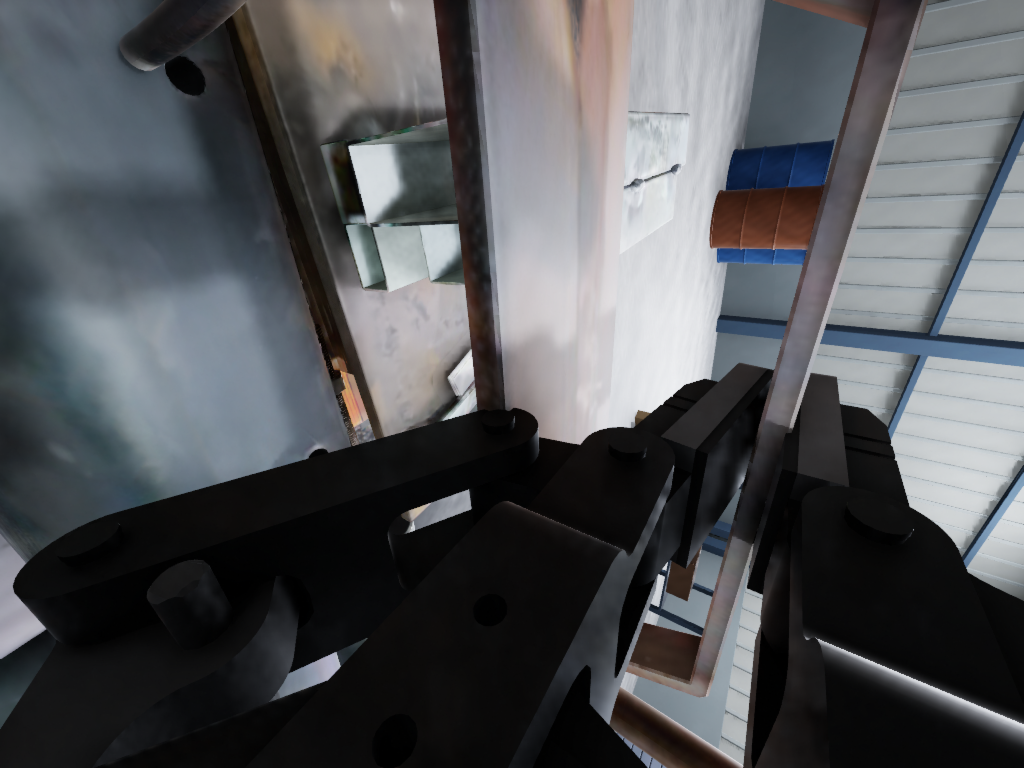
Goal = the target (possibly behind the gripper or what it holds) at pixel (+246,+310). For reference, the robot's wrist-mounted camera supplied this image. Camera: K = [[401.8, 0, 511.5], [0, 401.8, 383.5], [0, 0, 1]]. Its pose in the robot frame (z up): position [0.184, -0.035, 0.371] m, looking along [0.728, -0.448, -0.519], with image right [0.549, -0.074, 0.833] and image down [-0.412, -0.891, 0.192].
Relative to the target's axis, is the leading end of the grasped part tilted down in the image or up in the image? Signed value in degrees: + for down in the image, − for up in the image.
-1
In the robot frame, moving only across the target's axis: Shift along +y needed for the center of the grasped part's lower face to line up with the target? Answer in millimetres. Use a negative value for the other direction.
-4.1
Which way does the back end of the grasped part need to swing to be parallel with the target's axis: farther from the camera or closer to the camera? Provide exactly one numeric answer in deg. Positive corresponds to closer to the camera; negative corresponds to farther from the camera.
-1
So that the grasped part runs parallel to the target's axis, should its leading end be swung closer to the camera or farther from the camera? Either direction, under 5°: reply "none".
none
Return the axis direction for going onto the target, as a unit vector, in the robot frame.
[0.00, 0.00, -1.00]
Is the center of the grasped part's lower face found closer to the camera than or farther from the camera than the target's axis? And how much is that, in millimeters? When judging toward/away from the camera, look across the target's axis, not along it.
closer, 14.3 mm
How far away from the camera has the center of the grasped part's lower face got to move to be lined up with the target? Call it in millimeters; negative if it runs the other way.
14.3
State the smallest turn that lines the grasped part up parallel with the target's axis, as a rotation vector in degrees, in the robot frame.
[-1, 1, 0]
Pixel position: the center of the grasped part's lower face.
[223, 312]
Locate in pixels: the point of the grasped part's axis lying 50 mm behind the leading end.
[279, 326]
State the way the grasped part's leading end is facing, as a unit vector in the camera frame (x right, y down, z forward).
[-0.82, -0.21, 0.53]
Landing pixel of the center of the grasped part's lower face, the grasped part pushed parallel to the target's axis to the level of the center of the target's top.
[213, 310]
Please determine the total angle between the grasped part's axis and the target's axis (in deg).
1°
